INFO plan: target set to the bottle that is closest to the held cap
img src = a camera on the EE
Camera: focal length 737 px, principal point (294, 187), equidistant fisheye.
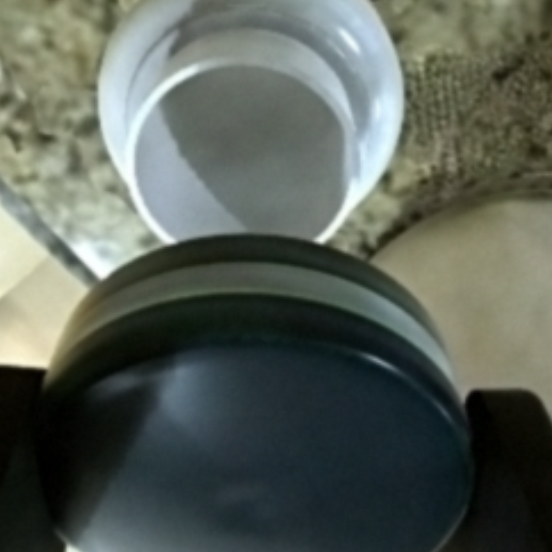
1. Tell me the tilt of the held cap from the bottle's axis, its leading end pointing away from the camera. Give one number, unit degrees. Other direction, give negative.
0

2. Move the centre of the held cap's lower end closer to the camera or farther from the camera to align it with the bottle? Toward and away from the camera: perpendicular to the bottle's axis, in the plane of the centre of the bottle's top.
closer

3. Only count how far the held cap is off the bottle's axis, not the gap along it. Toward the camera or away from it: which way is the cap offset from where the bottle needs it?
Away
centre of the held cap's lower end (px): (252, 404)
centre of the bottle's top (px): (242, 170)
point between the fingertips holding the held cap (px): (250, 454)
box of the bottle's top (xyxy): [124, 54, 361, 270]
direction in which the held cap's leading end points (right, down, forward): [-0.02, -0.44, 0.90]
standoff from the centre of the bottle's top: 34.3 mm
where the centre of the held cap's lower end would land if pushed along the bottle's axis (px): (260, 234)
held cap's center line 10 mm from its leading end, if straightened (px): (249, 478)
